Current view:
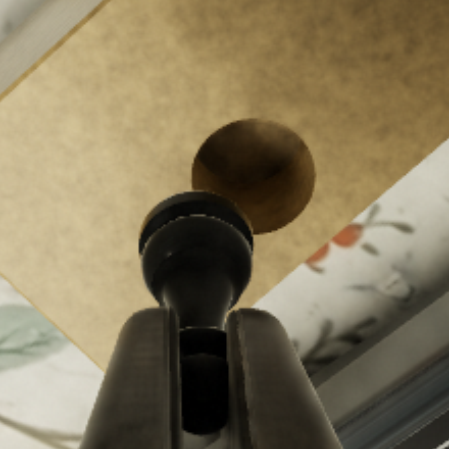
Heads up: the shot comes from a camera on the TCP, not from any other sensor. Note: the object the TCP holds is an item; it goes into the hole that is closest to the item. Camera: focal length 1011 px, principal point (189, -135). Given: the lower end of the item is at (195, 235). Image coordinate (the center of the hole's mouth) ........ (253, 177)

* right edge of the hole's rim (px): (315, 171)
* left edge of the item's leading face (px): (139, 240)
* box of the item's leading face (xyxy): [139, 188, 252, 281]
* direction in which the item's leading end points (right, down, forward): [-0.02, -0.33, 0.94]
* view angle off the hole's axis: 27.1°
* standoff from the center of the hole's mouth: 22.4 mm
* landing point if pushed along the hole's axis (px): (192, 144)
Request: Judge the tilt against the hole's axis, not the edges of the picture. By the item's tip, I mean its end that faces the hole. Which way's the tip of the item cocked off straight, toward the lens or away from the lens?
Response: Toward
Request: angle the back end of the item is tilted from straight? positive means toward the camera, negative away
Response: -9.9°
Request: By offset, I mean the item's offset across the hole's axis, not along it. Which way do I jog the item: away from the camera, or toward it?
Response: away
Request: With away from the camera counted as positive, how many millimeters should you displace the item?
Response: 5.3 mm
